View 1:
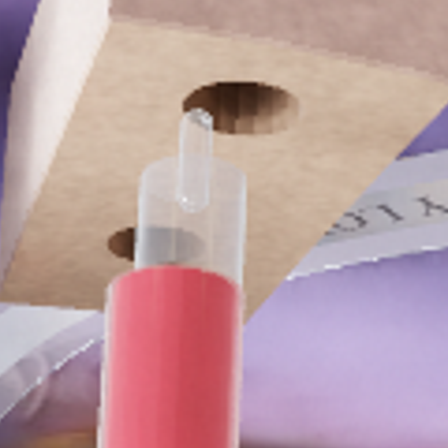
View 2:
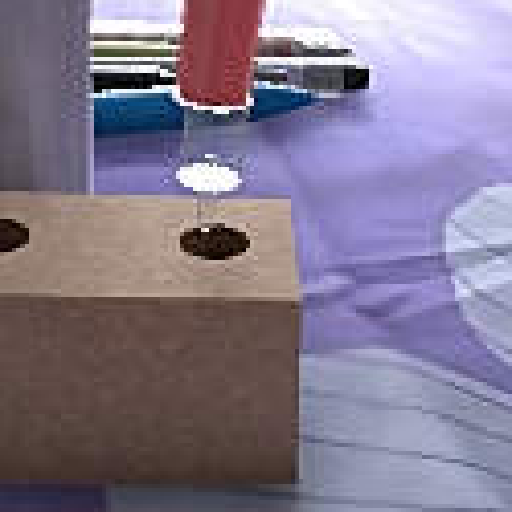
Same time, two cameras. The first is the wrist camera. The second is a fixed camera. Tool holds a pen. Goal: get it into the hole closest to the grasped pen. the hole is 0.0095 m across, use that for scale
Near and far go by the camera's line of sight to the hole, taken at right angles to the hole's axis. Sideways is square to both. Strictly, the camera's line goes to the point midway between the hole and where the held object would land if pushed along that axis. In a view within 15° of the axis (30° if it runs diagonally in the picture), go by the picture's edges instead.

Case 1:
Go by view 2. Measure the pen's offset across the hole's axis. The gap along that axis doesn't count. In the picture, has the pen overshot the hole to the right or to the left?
It has overshot to the left.

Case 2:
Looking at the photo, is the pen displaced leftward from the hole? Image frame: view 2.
Yes

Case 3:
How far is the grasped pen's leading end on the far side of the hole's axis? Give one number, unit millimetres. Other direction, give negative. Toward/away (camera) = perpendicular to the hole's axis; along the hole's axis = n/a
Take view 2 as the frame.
3.3

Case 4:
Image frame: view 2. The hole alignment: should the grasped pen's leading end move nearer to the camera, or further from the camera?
nearer

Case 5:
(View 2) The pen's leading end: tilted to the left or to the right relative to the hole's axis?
left

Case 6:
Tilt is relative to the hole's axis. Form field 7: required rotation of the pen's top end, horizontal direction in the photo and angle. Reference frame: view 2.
Left, 4.3°
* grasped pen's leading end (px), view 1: [197, 111]
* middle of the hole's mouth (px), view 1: [243, 109]
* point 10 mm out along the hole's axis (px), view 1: [239, 205]
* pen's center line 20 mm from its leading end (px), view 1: [187, 303]
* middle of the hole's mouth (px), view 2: [214, 241]
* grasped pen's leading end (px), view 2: [204, 228]
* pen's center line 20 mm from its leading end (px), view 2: [219, 89]
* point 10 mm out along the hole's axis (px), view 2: [215, 173]
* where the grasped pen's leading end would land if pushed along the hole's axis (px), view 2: [204, 229]
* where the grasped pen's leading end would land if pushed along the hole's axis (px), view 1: [197, 110]

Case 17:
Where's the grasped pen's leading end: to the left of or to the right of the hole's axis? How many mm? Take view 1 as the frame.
3.5 mm left
